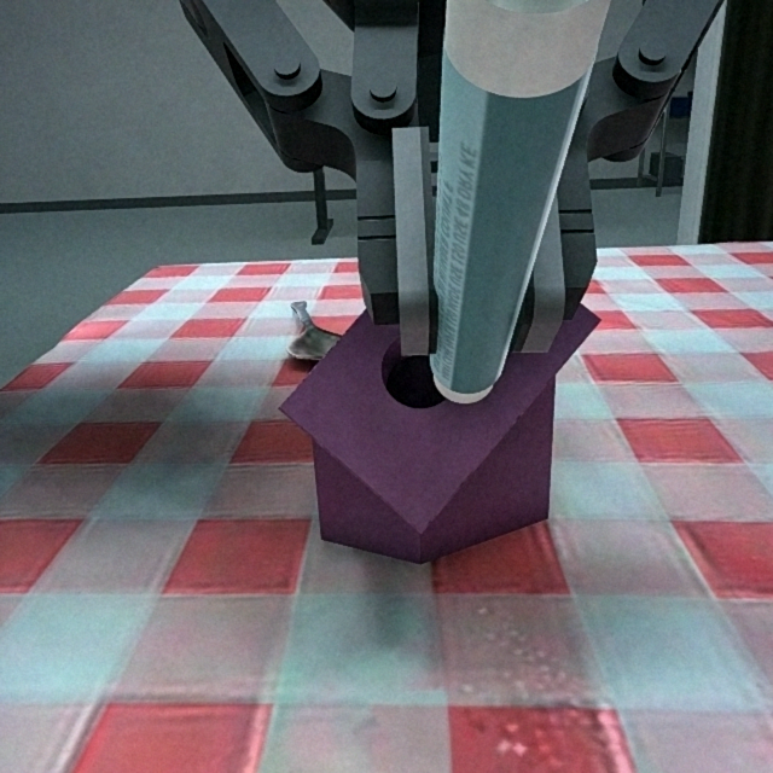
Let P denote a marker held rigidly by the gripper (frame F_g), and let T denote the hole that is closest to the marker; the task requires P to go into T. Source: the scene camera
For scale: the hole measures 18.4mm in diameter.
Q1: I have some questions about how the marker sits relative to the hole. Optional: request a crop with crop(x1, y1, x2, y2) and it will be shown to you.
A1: crop(360, 190, 680, 510)
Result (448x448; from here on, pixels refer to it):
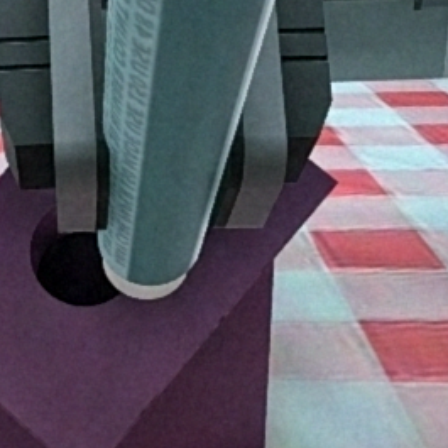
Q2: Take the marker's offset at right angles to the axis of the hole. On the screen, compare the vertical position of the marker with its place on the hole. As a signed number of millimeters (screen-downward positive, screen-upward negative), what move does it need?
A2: -2.2 mm
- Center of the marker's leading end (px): [145, 261]
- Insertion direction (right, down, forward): [0.04, 0.12, 0.99]
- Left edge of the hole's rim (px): [29, 252]
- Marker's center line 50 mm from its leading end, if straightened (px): [175, 202]
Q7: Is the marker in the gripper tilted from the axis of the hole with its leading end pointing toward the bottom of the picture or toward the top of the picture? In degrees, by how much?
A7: Down, 13.5°
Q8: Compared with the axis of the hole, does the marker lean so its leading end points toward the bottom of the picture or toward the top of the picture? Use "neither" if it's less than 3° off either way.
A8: Down
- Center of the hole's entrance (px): [84, 252]
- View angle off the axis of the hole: 8.2°
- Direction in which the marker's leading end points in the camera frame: [0.04, 0.35, 0.94]
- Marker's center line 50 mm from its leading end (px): [171, 106]
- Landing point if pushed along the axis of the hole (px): [143, 265]
